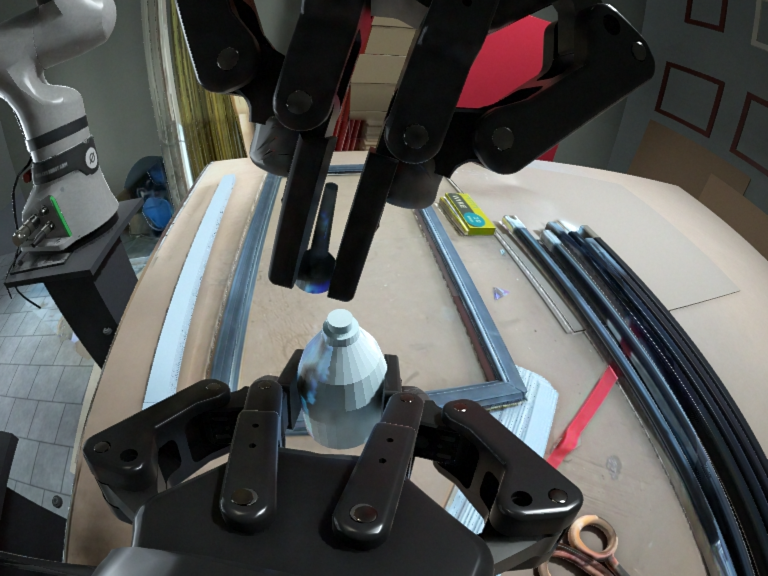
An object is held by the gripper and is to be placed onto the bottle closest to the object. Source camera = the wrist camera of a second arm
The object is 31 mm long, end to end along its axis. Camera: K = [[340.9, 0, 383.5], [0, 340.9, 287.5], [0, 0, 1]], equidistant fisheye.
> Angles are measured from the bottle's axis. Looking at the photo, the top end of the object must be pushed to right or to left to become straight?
left

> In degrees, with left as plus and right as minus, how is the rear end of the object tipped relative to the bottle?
-9.8°

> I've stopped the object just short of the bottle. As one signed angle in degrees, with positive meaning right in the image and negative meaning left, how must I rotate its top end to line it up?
-9.8°

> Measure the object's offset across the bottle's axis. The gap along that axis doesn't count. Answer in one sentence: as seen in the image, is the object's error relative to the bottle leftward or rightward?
Its error is leftward.

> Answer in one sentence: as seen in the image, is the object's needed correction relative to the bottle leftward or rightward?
Its needed correction is rightward.

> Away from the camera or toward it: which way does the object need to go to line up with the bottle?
away

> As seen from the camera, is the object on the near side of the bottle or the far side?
near

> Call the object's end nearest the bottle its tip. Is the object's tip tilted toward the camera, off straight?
No.
